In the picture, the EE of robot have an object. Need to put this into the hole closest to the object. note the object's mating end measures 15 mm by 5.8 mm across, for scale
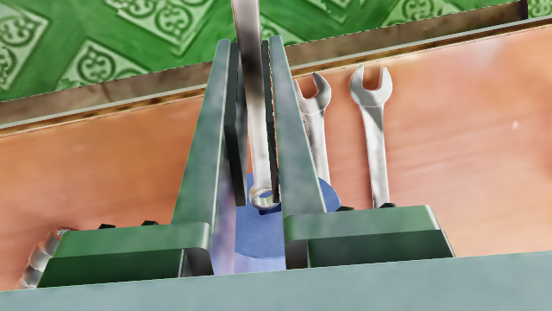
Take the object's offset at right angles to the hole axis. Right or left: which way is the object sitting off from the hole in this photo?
left
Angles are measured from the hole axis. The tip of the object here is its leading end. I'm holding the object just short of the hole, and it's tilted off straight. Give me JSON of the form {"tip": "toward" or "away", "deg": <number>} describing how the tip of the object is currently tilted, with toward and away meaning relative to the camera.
{"tip": "away", "deg": 7.3}
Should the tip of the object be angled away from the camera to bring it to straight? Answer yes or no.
no
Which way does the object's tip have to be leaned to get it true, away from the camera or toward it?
Toward
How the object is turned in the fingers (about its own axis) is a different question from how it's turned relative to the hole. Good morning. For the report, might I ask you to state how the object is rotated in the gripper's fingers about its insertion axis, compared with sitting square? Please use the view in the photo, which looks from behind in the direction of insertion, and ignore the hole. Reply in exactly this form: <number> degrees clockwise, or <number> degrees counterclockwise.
8.7 degrees counterclockwise
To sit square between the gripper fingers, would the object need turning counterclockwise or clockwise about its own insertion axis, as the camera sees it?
Clockwise
